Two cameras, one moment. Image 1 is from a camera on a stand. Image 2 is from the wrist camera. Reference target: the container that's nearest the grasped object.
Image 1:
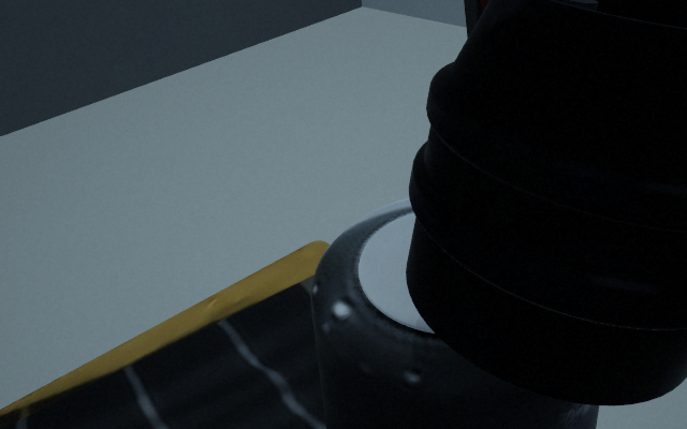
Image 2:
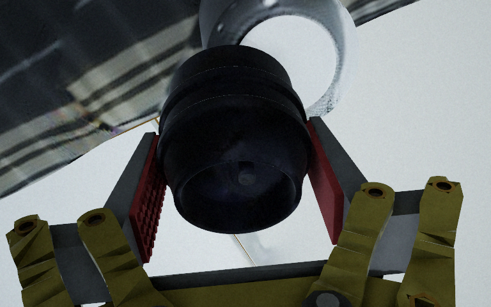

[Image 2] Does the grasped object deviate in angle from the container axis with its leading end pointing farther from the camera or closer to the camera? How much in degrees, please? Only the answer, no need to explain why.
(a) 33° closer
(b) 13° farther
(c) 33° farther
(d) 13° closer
d

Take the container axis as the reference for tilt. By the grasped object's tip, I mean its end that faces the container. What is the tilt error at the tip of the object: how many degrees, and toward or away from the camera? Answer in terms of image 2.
13° toward the camera

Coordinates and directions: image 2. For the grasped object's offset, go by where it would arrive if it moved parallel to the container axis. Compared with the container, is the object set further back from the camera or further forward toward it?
Further back

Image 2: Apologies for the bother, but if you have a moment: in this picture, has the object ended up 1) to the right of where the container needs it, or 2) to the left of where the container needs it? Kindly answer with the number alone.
2

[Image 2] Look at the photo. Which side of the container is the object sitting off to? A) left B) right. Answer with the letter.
A
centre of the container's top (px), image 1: (452, 261)
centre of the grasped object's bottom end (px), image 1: (542, 295)
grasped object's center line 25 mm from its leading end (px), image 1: (579, 194)
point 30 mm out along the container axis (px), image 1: (450, 162)
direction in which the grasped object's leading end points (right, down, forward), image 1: [-0.10, 0.85, 0.52]
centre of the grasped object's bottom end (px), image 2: (231, 98)
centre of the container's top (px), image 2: (284, 67)
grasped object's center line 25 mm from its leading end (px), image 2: (233, 134)
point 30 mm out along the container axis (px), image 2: (294, 93)
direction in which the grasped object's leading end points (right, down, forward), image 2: [-0.07, -0.73, 0.68]
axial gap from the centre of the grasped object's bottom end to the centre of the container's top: 9 mm
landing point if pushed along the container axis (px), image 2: (230, 90)
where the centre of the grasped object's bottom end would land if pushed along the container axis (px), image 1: (539, 325)

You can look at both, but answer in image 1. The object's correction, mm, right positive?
-21 mm

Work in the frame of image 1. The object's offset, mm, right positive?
21 mm
